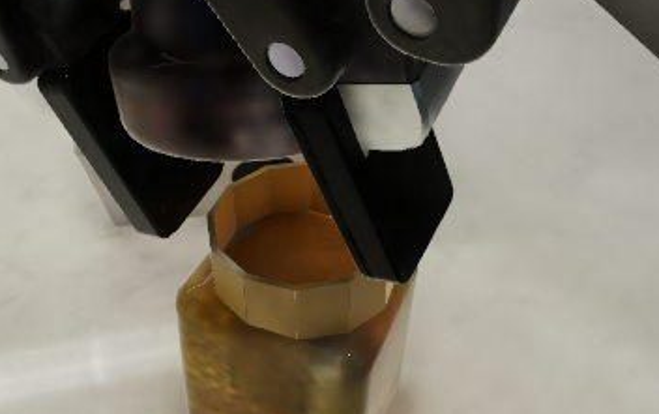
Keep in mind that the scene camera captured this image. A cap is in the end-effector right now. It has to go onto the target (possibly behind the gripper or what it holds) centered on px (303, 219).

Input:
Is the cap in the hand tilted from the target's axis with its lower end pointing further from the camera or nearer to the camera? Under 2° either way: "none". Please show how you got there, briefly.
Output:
If it were straight, the cap would be seen about 56° from end-on
It's seen about 70° from end-on
Its rear end leans 70 - 56 = 14° further from the camera, so its lower end points nearer to the camera
Answer: nearer
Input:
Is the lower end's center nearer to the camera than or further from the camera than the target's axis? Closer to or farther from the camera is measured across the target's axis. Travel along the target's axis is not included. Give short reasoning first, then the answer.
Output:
Lower end at (264, 113), target at (303, 219)
Gap along the axis ≈ 31.5 mm
Pushed straight on, it lands at (271, 250)
Its miss has a component of 29.8 px nearer to the camera
Scale that way ≈ 3.46 px/mm
Offset = 29.8 / 3.46 = 8.6 mm
Answer: nearer
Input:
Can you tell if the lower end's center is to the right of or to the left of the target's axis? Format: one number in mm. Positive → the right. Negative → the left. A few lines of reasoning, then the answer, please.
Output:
Lower end at (264, 113), target at (303, 219)
Gap along the axis ≈ 31.5 mm
Pushed straight on, it lands at (271, 250)
Its miss has a component of 33.4 px to the left
Scale that way ≈ 5.13 px/mm
Offset = 33.4 / 5.13 = 6.5 mm
Answer: -6.5
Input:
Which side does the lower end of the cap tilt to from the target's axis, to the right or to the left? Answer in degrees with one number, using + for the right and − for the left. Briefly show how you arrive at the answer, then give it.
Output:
Lower end at (264, 113)
10 mm back along its center line: (256, 56)
If it were straight, that would be at (261, 61)
The difference has a component of 6.0 px to the left
At about 6.27 px/mm, that's 6.0 / 6.27 = 1.0 mm
Its rear end leans asin(1.0 / 10) = 6° that way, so its lower end points to the right
Answer: 6
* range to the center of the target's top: 15.9 cm
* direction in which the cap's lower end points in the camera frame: [0.08, 0.91, 0.40]
